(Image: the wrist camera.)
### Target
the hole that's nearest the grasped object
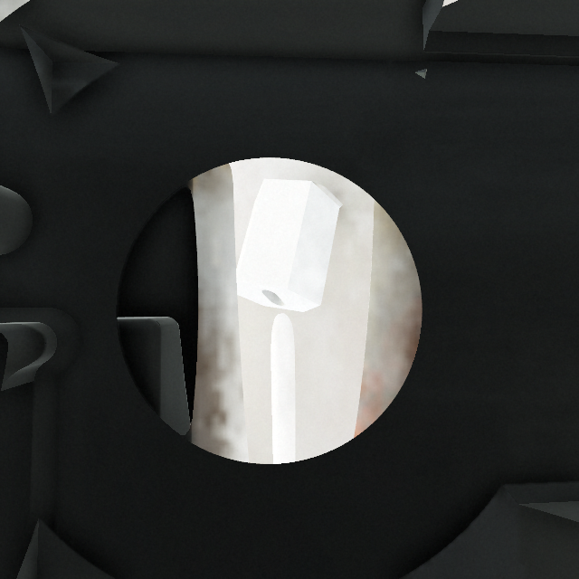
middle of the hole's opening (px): [273, 298]
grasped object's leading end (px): [283, 314]
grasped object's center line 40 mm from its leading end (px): [284, 436]
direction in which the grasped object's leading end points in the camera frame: [-0.02, -0.96, 0.27]
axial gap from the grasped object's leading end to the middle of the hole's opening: 7.5 mm
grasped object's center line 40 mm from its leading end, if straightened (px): [256, 433]
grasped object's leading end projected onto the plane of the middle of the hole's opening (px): [287, 294]
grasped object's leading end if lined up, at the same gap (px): [269, 316]

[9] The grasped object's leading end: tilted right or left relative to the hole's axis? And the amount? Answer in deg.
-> left, 13°

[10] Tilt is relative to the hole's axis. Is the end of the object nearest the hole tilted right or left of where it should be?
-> left

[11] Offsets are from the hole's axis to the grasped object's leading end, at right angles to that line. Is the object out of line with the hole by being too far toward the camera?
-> Yes

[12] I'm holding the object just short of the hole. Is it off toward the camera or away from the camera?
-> It's off toward the camera.
